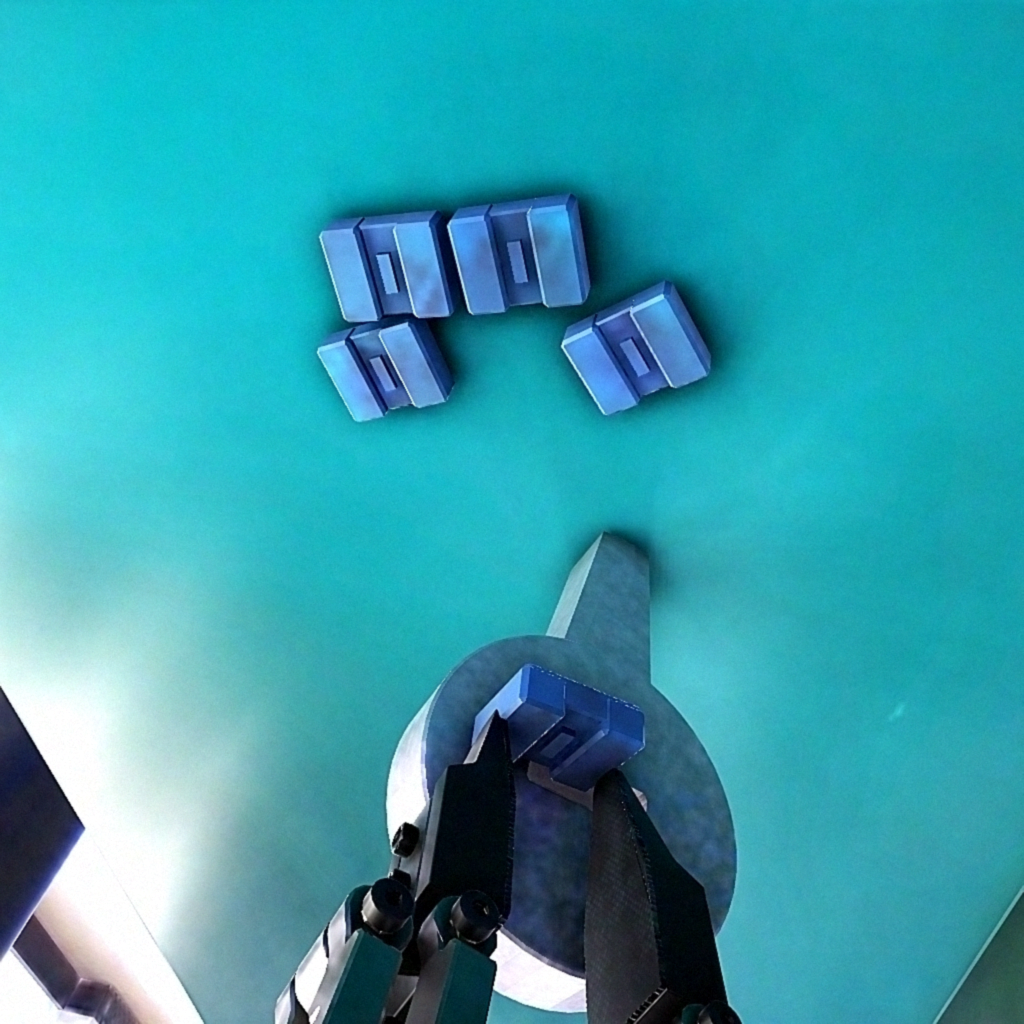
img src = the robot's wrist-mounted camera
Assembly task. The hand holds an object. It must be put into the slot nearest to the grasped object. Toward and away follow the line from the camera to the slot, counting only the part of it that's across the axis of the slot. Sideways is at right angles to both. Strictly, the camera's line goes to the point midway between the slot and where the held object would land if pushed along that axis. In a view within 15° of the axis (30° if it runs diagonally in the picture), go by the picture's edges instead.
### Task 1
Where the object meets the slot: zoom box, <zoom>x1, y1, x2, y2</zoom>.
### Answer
<zoom>270, 610, 660, 1000</zoom>
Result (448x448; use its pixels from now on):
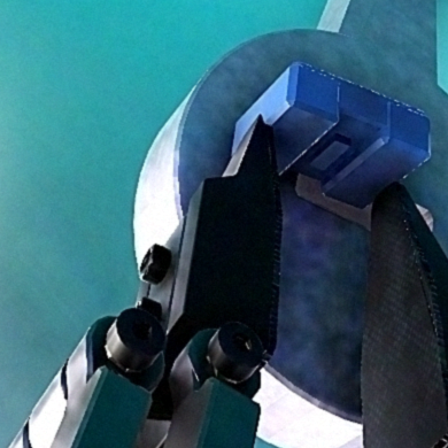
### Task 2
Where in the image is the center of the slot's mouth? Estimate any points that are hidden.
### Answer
(366, 203)
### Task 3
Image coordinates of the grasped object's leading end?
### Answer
(299, 165)
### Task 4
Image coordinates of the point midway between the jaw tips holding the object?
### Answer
(322, 154)
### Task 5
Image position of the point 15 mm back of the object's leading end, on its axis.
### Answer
(338, 129)
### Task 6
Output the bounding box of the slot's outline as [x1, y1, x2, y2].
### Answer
[294, 148, 434, 259]
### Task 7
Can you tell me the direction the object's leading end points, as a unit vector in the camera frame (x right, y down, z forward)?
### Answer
[-0.47, 0.61, 0.64]
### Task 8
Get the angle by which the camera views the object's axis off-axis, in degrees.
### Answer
40
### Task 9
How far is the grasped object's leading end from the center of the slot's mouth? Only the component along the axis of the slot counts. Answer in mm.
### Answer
1 mm
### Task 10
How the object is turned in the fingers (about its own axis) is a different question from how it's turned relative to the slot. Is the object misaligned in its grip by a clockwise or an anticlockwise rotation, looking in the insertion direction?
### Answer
Anticlockwise
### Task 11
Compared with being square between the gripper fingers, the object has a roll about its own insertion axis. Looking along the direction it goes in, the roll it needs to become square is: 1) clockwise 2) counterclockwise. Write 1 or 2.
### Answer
1
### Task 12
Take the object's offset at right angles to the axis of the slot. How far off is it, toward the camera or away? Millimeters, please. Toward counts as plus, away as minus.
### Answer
+8 mm
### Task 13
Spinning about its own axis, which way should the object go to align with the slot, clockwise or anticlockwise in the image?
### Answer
It should go clockwise.
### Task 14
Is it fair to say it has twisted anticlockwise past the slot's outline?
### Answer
Yes
